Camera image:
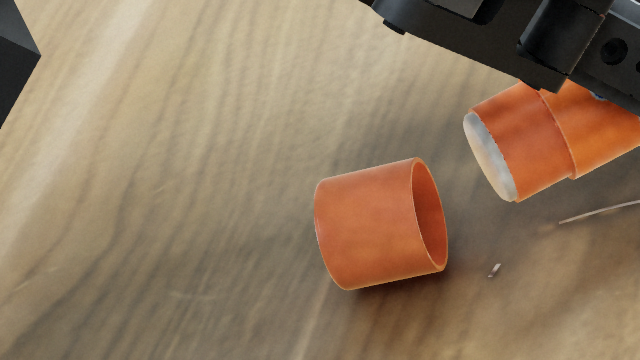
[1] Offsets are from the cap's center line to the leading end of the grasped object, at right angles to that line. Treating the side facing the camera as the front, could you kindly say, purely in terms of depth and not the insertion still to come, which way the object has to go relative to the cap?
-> Toward the front

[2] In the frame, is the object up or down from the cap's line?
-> It's up from the line in the frame.

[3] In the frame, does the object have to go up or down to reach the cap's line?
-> It has to go down in the frame.

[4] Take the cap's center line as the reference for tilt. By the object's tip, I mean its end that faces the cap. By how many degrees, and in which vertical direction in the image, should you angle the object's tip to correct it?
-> 15° up

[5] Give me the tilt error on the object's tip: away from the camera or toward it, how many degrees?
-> Toward the camera, 21°

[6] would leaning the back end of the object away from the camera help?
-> no

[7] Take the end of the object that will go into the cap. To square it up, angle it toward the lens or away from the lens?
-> Away from the lens
